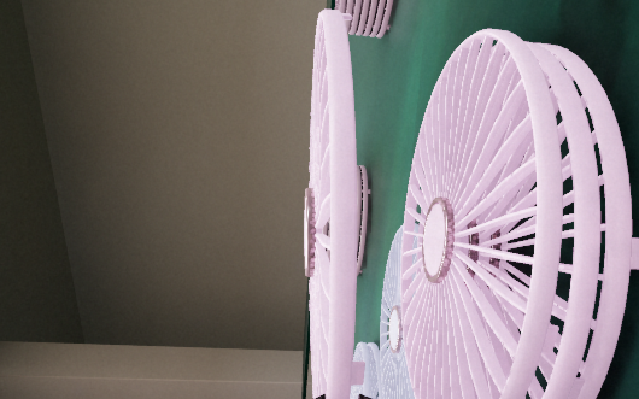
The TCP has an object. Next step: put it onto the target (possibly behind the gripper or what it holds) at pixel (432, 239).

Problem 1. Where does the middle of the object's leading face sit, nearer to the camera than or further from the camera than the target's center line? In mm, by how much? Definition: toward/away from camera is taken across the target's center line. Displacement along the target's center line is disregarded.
0 mm

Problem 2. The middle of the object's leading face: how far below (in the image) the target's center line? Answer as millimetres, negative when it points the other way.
0

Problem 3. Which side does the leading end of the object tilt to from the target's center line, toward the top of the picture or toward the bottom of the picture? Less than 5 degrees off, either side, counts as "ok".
ok

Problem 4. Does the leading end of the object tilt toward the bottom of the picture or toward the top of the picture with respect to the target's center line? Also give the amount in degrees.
up, 3 degrees

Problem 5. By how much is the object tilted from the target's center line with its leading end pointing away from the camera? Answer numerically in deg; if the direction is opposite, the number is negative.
1

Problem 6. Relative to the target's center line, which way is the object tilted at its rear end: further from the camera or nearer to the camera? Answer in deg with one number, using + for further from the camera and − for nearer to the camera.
-1
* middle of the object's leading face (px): [339, 232]
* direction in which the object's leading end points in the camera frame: [0.99, 0.00, 0.13]
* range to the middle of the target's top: 17.4 cm
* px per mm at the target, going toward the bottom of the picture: 2.7

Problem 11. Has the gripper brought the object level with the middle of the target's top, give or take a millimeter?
no
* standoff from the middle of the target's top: 34 mm
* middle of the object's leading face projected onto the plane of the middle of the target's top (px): [432, 238]
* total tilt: 3 degrees
